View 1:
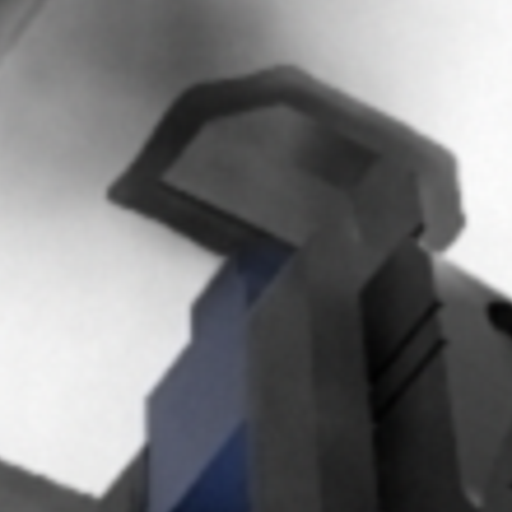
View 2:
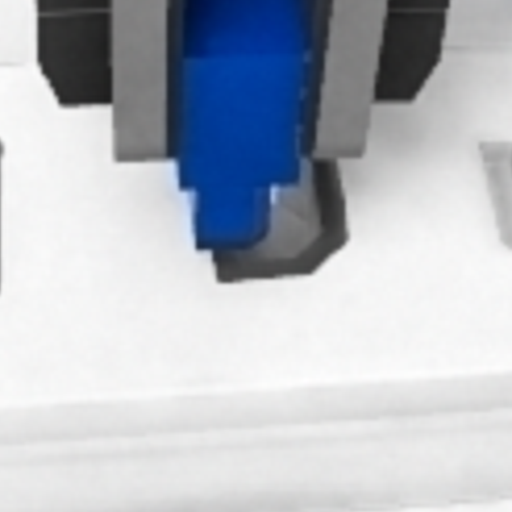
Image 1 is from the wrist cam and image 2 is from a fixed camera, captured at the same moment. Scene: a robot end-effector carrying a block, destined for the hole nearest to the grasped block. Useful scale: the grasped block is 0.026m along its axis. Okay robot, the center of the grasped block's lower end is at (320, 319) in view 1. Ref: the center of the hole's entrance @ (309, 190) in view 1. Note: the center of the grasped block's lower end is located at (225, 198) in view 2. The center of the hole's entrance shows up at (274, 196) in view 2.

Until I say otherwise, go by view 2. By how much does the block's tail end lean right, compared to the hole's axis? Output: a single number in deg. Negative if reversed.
1

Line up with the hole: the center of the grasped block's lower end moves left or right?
right

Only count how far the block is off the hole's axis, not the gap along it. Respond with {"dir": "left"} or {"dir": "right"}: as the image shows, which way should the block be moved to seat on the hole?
{"dir": "right"}

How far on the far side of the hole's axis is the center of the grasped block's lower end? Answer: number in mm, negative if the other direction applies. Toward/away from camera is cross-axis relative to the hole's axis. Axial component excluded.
-5.0

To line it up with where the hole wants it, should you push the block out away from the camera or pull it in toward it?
Push out

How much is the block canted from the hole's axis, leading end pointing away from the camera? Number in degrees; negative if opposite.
-8
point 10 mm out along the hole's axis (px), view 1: (328, 280)
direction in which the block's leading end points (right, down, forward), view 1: [-0.07, -0.54, 0.84]
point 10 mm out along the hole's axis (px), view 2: (277, 135)
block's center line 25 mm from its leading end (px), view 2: (236, 5)
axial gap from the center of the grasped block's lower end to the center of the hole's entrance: 5.1 mm
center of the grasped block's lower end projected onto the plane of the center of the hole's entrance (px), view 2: (224, 229)
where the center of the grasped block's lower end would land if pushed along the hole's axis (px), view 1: (311, 273)
